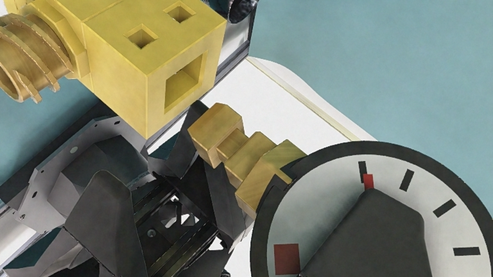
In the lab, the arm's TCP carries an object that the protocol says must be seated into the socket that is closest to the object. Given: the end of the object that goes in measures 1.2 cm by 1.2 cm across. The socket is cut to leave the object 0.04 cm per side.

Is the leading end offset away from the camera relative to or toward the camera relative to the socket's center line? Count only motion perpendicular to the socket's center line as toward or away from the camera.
away

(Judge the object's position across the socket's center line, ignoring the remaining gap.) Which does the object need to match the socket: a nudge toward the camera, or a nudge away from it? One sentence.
It needs a nudge toward the camera.

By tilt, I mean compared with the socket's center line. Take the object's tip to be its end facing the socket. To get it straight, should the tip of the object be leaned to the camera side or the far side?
Lean it 7° to the camera side.

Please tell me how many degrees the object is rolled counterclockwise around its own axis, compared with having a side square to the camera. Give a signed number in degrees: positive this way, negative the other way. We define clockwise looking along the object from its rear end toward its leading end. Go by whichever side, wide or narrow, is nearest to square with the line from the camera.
-14

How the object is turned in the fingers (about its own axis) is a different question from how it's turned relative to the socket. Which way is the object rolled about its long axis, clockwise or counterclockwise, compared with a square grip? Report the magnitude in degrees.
counterclockwise, 8°

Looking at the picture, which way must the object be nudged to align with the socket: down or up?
Up

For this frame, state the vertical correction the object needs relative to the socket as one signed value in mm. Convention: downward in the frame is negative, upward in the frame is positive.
+5 mm

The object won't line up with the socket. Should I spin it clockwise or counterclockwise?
Spin it 15° clockwise.

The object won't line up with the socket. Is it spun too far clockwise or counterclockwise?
It's spun 15° too far counterclockwise.
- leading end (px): (204, 124)
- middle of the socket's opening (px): (185, 82)
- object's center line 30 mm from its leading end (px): (294, 200)
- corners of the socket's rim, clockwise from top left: (167, 80), (206, 51), (200, 84), (165, 112)
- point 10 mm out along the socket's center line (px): (215, 107)
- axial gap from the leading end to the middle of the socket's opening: 9 mm
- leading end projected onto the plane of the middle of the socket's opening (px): (179, 102)
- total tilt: 7°
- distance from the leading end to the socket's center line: 7 mm
